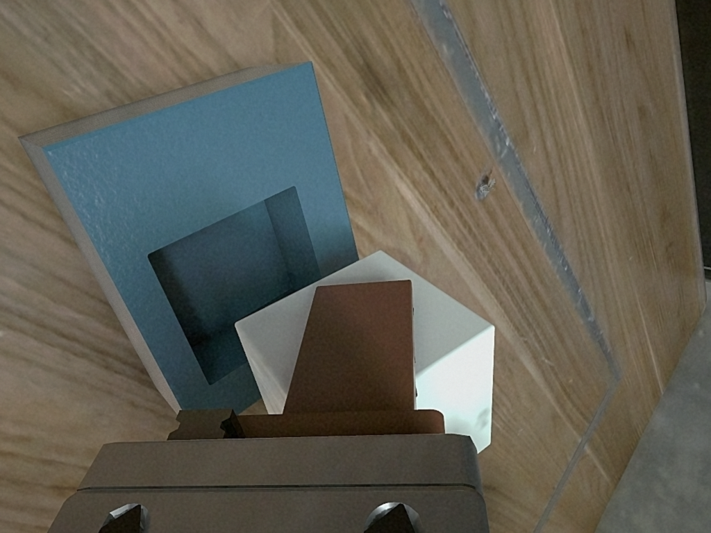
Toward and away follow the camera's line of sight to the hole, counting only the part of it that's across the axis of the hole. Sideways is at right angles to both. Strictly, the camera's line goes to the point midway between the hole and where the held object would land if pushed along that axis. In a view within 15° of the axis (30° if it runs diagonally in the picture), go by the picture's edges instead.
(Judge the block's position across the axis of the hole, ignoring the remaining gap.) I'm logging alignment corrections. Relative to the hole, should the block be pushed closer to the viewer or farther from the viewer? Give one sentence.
It should be pushed closer to the viewer.

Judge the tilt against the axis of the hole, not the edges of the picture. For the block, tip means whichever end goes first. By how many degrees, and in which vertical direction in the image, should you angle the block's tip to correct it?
11° down

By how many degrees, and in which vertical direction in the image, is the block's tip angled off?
11° up

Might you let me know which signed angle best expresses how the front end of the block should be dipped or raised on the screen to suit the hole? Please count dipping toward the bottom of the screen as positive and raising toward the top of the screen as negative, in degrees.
+11°

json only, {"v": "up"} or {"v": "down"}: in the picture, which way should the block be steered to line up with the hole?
{"v": "up"}
